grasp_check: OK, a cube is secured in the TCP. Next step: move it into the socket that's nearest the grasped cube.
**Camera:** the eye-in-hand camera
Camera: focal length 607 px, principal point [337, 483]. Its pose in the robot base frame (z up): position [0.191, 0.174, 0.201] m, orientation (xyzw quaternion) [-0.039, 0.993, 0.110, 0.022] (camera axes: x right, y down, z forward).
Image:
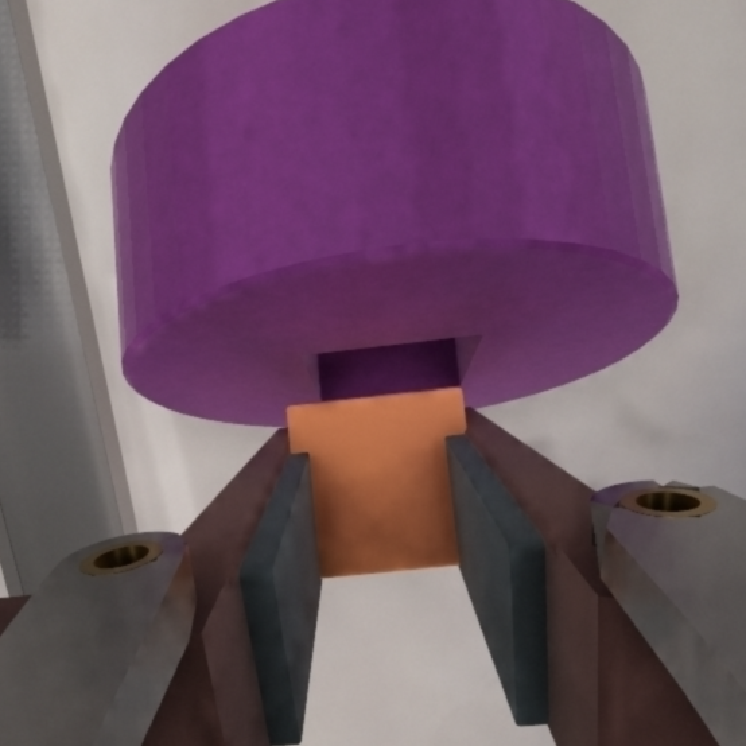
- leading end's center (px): [372, 415]
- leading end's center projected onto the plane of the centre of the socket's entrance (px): [368, 368]

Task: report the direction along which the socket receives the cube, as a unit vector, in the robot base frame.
[0.18, -0.93, -0.32]

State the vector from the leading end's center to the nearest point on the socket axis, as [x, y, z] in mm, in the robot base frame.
[-4.3, 0.5, -4.0]

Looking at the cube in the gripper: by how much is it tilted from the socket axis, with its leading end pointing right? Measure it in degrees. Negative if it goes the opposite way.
0
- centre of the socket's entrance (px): [390, 372]
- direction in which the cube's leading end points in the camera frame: [-0.10, -0.99, 0.10]

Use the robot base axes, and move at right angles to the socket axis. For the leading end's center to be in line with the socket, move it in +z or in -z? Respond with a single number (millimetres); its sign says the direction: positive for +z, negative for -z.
-4.0
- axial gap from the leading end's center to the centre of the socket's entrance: 8.8 mm

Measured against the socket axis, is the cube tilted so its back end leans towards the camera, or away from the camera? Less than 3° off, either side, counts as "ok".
ok

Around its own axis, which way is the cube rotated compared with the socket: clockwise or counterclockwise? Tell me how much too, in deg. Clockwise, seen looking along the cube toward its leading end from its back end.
clockwise, 2°
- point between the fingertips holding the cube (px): [379, 476]

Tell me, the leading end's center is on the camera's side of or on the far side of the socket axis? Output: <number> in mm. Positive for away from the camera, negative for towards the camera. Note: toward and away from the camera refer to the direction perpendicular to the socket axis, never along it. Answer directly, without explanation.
-4.2

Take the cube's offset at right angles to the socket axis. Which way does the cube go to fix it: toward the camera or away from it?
Away from the camera, 4.2 mm.
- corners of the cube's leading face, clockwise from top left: [285, 405], [462, 386], [440, 424], [305, 438]
